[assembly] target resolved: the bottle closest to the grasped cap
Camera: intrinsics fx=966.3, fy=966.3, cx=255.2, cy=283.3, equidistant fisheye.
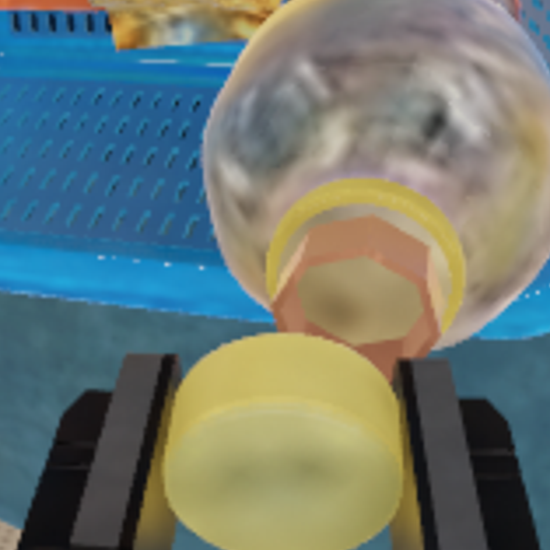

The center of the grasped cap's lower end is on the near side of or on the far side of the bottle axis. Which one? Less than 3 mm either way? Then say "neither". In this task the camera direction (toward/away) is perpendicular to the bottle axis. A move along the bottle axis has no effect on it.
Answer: Far side
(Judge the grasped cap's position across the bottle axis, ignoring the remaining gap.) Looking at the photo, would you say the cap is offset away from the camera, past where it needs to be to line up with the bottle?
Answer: Yes
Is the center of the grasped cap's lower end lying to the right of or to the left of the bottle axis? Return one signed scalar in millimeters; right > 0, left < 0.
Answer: -6.0
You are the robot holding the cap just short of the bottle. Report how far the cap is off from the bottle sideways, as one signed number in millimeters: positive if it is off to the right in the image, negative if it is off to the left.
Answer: -6.0 mm
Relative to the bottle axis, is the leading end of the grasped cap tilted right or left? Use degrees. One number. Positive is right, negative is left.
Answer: -8.3
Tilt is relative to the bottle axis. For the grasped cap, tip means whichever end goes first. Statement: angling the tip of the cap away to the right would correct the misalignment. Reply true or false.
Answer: true
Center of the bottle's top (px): (355,322)
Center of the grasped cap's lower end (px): (286,415)
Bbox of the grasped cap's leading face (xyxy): [175, 327, 399, 489]
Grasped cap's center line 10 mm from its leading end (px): (283,471)
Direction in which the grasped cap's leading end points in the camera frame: [0.07, -0.59, 0.80]
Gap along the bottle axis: 15.2 mm
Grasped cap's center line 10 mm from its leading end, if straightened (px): (272,464)
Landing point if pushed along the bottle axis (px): (304,350)
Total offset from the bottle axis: 9.0 mm
